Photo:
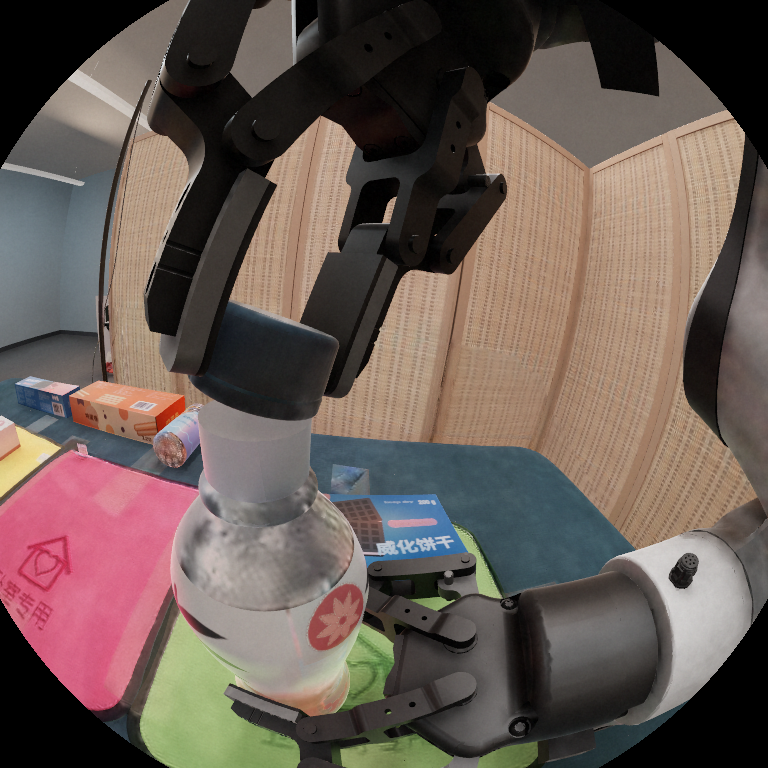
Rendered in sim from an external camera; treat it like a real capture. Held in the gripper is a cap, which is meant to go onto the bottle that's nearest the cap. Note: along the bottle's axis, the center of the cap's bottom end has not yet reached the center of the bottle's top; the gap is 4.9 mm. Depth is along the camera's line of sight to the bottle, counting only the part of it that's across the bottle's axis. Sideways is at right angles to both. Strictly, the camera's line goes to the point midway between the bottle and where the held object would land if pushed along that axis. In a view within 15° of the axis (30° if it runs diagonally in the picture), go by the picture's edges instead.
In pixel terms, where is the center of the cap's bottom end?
[252, 390]
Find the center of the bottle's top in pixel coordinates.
[254, 412]
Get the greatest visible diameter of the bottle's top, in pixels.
113
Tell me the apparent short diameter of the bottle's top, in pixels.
49
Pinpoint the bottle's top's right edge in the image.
[311, 412]
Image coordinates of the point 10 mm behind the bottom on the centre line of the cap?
[265, 349]
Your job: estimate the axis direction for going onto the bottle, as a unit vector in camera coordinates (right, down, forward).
[-0.15, 0.95, 0.29]
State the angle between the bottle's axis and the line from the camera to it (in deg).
65.9
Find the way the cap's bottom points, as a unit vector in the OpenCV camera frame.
[-0.37, 0.92, 0.12]
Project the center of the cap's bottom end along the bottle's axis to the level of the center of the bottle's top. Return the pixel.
[252, 410]
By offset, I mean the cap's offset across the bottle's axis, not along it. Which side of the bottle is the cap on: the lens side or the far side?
the far side
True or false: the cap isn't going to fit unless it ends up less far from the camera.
True
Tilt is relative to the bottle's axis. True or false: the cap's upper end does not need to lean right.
true
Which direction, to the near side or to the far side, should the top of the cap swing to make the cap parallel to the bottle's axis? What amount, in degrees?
3.3 degrees to the near side
